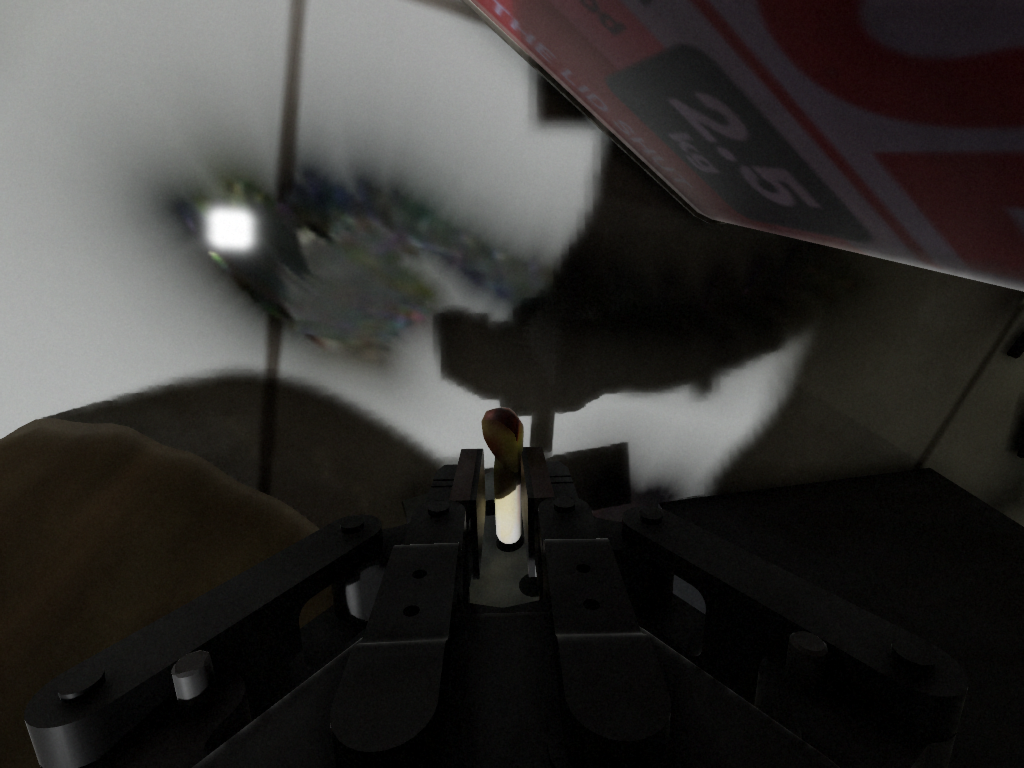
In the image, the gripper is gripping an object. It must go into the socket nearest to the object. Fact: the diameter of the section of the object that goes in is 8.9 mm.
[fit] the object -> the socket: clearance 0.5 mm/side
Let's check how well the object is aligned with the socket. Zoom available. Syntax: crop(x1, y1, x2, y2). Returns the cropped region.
crop(440, 470, 560, 590)
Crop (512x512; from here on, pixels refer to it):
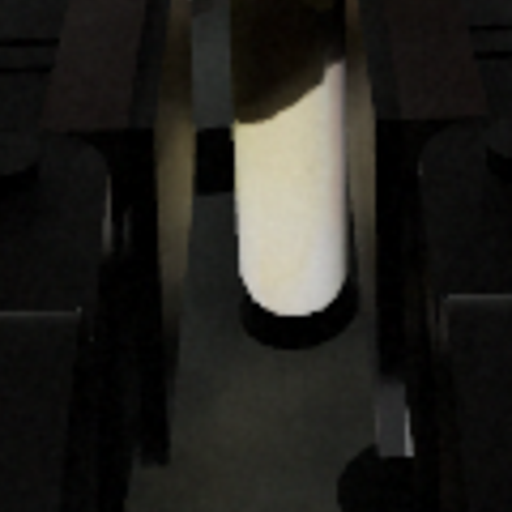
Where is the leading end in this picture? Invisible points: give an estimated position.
x=294, y=278
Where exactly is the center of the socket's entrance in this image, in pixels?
x=299, y=306
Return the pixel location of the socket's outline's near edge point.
x=306, y=349
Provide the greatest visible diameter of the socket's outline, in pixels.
122
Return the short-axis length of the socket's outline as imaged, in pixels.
83
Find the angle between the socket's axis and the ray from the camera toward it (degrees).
49
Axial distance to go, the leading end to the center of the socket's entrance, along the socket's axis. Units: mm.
2.4 mm
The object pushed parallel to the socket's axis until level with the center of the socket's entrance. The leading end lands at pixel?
x=298, y=301
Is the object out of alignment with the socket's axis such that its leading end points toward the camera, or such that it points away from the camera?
away
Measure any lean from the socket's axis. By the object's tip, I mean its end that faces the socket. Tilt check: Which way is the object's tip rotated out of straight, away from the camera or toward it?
The tip is rotated 12° away from the camera.
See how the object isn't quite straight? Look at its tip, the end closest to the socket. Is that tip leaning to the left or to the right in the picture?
Left
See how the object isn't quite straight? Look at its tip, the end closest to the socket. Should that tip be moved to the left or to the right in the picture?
Right
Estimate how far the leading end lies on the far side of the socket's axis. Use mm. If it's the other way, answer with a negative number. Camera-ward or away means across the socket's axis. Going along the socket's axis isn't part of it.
0.6
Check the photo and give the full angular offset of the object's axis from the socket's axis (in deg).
13
